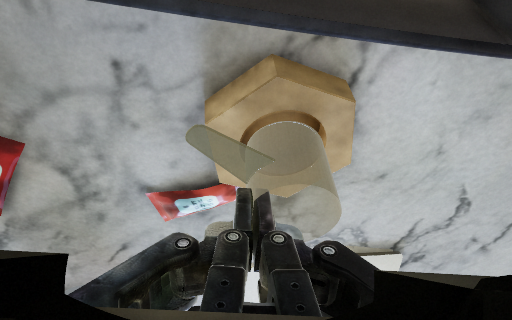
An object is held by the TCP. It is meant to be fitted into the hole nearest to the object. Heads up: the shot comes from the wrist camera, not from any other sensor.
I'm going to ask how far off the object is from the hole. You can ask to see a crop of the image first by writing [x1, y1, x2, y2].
[210, 60, 390, 240]
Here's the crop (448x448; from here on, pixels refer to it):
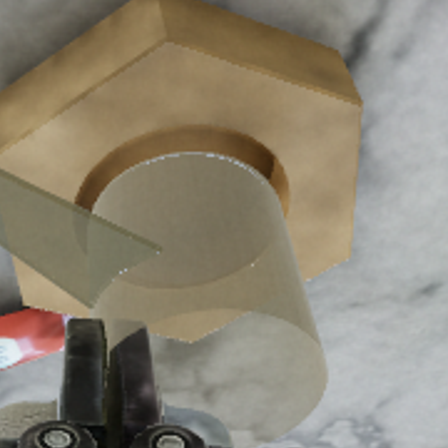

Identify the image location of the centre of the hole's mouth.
x=181, y=212

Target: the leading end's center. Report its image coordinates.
x=184, y=222

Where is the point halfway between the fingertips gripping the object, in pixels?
x=103, y=360

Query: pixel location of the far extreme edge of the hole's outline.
x=197, y=286

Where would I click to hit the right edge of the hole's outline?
x=289, y=189

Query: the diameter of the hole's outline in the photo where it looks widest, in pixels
220 px

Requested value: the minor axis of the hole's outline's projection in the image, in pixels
160 px

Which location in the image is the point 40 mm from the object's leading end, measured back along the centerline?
x=204, y=359

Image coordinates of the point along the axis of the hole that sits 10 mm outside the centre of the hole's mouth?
x=188, y=242

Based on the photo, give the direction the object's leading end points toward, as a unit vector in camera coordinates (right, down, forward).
[-0.05, -0.69, 0.72]

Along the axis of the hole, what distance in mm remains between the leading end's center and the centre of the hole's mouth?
3.4 mm

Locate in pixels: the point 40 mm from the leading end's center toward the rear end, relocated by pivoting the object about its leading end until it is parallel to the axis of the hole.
x=213, y=358

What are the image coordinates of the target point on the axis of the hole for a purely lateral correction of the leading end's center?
x=184, y=222

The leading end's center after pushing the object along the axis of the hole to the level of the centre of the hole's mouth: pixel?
x=181, y=212

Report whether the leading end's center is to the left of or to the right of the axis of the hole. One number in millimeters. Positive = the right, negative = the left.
0.0

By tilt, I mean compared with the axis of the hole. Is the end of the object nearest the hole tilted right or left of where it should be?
right
